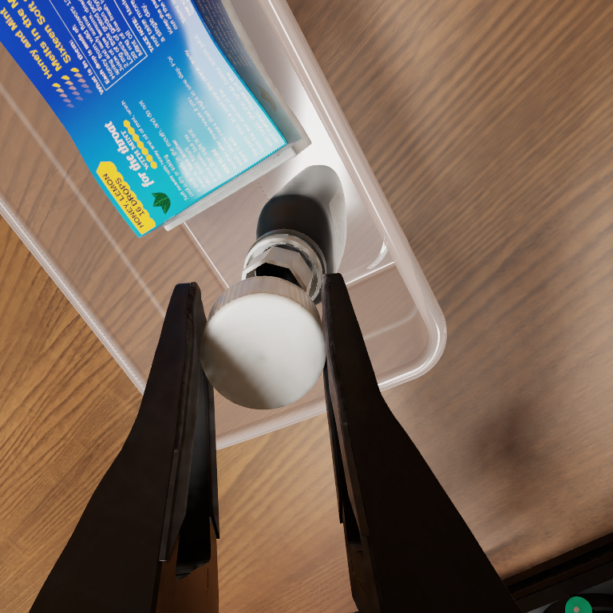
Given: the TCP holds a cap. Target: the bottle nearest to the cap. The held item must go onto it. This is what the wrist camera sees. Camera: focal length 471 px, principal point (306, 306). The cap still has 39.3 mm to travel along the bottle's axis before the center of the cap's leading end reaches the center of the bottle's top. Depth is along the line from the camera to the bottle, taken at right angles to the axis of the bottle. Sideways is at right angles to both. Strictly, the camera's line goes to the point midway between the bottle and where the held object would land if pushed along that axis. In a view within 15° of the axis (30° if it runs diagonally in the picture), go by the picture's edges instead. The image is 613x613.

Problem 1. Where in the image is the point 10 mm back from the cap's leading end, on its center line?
(264, 345)
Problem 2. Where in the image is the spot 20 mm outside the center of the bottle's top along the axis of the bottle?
(256, 318)
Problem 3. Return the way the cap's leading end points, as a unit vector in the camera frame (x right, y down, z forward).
[-0.07, -0.29, 0.96]
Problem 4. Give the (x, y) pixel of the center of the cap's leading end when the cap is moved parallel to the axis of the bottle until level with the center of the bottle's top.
(295, 275)
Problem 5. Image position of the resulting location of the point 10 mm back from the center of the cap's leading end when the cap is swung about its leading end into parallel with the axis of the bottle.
(253, 351)
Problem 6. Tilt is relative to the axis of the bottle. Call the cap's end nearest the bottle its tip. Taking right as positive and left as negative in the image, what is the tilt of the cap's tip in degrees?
-8°
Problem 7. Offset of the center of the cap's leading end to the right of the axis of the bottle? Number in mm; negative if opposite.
4
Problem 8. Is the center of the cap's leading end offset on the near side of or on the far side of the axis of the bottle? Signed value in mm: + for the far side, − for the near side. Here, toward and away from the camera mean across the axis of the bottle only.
-10
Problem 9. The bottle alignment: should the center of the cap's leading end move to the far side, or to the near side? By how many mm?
10 mm to the far side
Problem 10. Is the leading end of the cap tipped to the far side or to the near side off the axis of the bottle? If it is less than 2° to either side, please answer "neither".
far side
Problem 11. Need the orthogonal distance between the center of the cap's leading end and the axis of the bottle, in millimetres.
11
